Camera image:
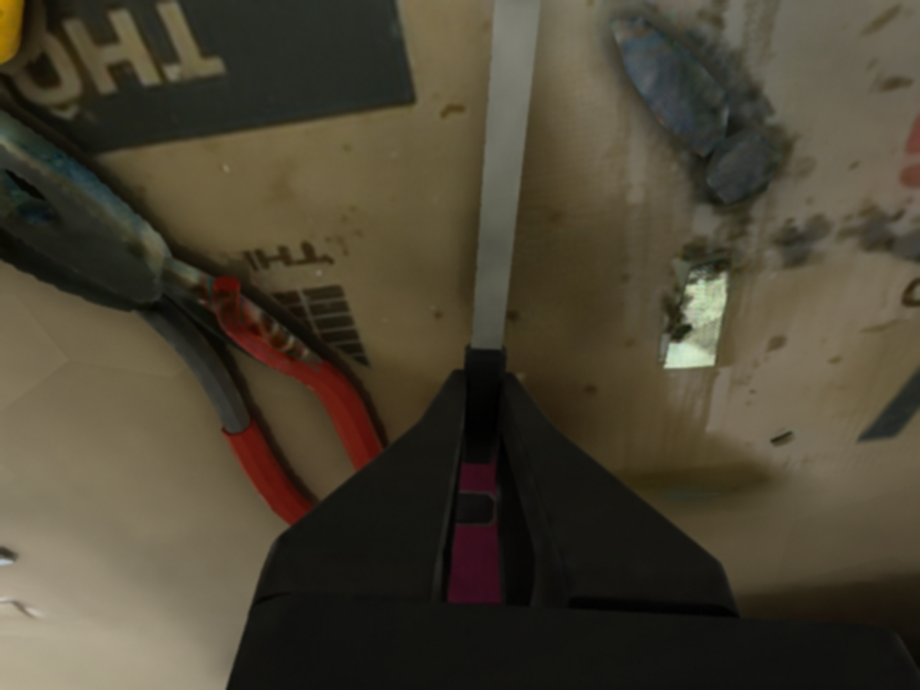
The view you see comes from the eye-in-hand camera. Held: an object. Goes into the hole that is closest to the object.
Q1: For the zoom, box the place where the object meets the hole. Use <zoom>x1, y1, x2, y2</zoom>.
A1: <zoom>400, 370, 590, 560</zoom>
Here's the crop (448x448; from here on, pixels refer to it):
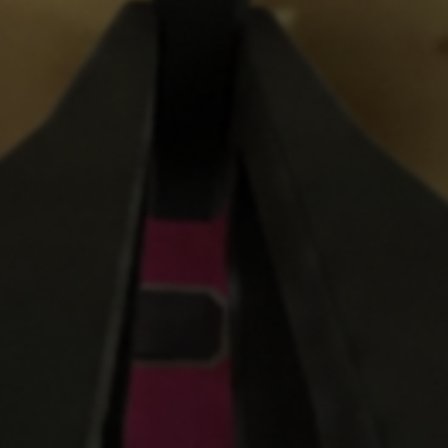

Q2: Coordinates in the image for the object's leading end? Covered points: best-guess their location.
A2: [181, 207]

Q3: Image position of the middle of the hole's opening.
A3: [171, 324]

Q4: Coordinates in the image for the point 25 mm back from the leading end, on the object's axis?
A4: [195, 46]

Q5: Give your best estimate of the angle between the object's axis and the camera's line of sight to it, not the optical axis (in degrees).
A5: 39°

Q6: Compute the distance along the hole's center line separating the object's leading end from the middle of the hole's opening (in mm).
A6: 19 mm

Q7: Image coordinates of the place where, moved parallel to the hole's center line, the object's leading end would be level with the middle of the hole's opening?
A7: [174, 309]

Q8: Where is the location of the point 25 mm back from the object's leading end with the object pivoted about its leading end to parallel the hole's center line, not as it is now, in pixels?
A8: [192, 46]

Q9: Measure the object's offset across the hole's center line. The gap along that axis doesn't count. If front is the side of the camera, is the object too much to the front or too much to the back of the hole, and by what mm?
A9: Too much to the back, 2 mm.

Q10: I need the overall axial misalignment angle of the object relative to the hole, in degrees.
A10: 1°
